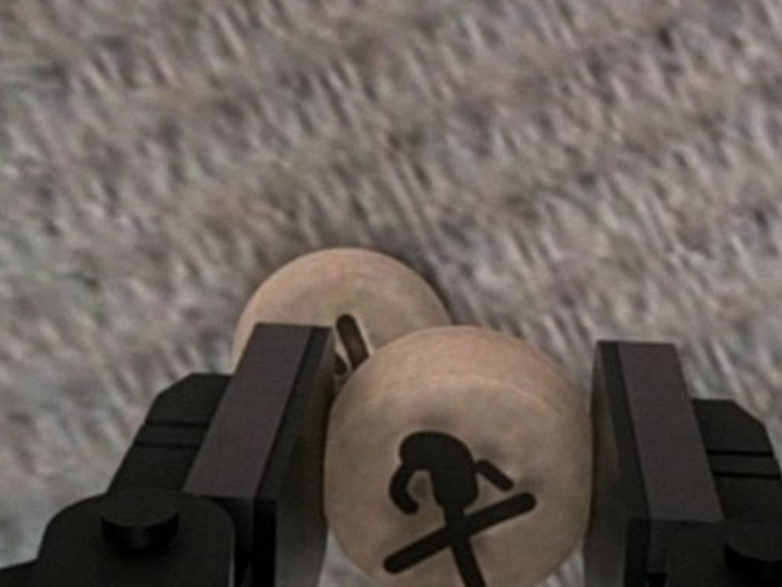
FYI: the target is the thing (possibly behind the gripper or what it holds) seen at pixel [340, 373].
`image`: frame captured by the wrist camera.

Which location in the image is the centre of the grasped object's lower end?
(460, 433)
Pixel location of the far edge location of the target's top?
(320, 476)
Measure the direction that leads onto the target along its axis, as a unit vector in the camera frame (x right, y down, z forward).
[0.02, -0.13, 0.99]
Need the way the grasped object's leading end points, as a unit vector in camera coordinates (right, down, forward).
[0.03, -0.37, 0.93]
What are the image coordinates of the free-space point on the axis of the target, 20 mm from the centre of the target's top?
(322, 428)
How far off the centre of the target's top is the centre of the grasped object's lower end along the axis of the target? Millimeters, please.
29.6 mm
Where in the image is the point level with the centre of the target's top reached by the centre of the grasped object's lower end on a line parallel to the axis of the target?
(466, 351)
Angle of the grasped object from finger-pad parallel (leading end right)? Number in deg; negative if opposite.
0
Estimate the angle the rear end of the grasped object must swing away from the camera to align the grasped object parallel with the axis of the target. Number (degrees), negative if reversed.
-15
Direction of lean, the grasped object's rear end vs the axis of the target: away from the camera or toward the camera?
Away
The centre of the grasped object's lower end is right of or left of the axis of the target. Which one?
Right
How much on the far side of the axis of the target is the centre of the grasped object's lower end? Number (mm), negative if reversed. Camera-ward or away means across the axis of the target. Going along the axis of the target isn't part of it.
-5.2
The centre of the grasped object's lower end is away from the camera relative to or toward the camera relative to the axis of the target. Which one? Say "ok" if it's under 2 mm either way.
Toward
